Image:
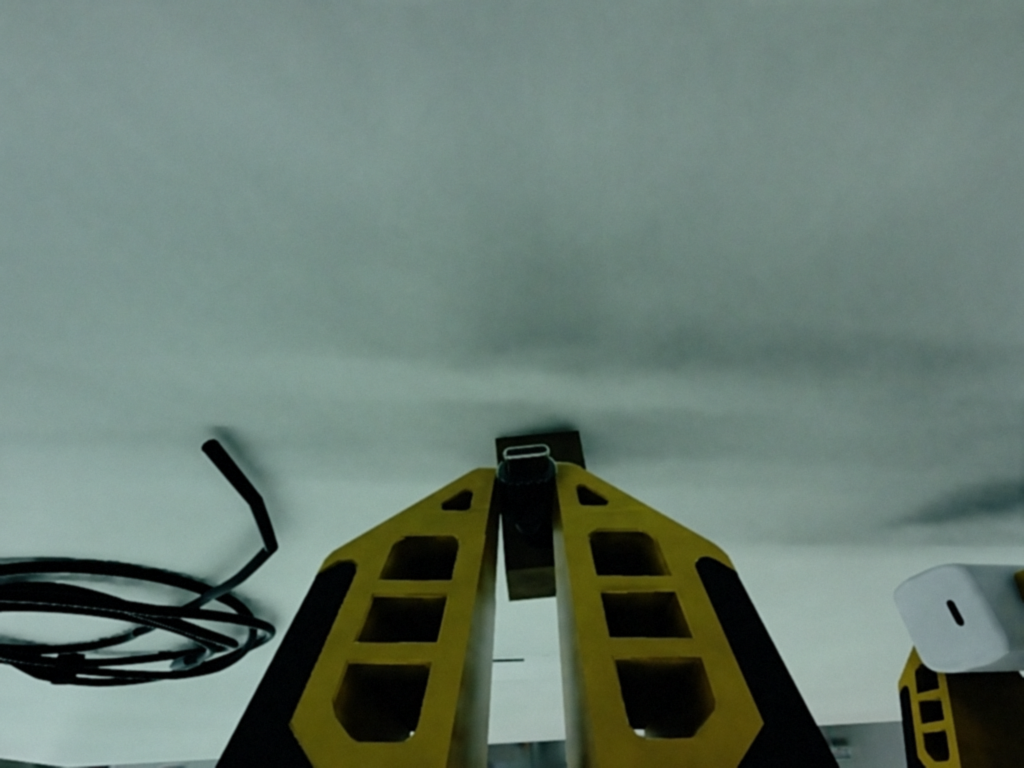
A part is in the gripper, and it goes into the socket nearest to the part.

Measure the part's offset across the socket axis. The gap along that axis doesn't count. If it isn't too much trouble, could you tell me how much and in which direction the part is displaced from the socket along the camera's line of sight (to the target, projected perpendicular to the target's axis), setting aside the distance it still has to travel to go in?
3.8 mm toward the camera

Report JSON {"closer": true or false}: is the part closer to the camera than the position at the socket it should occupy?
{"closer": true}

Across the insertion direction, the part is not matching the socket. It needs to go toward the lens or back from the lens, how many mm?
Back from the lens, 3.8 mm.

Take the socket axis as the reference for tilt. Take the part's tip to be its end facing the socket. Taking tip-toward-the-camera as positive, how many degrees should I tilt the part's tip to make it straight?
2 degrees

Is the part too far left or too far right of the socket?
left

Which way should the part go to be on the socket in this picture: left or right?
right

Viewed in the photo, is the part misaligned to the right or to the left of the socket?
Left
